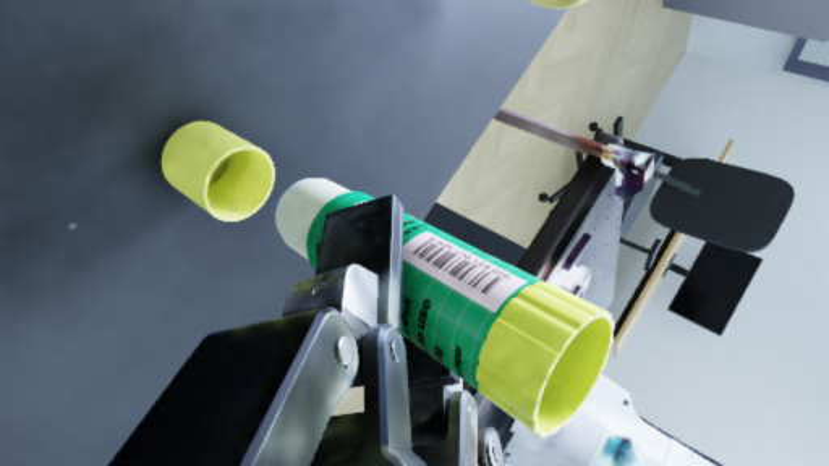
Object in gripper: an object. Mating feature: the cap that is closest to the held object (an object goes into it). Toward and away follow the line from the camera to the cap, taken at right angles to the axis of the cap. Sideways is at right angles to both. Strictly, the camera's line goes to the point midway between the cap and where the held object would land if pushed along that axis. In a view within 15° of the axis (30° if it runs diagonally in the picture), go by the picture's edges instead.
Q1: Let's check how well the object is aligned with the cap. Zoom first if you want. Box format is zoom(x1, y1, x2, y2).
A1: zoom(170, 0, 600, 430)
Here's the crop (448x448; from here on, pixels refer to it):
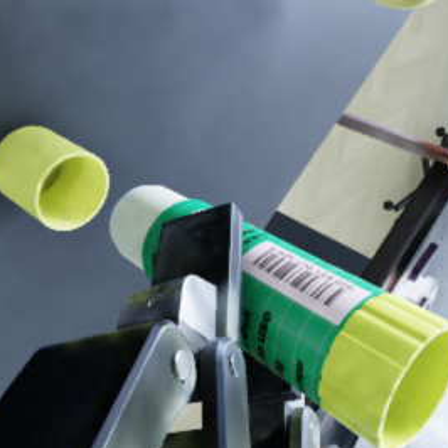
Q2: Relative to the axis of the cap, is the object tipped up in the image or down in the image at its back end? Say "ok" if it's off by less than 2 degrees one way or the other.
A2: ok
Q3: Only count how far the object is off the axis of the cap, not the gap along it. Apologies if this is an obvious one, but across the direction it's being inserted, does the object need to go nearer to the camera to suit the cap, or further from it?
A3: nearer
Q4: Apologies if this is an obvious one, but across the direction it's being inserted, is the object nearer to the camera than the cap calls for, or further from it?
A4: further
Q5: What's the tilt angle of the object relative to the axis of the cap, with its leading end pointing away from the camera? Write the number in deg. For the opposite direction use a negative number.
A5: +13
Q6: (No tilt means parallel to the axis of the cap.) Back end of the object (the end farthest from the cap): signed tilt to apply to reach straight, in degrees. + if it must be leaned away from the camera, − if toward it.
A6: 13°
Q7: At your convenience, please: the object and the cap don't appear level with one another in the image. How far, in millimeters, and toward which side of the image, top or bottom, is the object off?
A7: Toward the top, 4.5 mm
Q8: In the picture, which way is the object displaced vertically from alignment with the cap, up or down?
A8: Up
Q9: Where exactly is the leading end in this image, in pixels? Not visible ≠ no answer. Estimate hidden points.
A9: x=141, y=219
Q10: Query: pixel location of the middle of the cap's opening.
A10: x=74, y=192
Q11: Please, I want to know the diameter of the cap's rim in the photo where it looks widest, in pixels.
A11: 78
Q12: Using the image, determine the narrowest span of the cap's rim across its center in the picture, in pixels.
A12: 59
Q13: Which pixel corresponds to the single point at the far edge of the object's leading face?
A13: x=165, y=235
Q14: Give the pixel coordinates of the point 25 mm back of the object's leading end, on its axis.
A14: x=184, y=245
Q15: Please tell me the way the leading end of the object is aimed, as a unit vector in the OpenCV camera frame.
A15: [-0.67, -0.35, 0.65]
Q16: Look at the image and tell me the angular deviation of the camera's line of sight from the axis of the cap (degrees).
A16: 43
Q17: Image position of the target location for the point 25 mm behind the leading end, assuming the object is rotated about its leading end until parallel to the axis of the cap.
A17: x=193, y=252
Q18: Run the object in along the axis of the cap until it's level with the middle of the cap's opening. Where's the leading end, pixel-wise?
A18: x=90, y=188
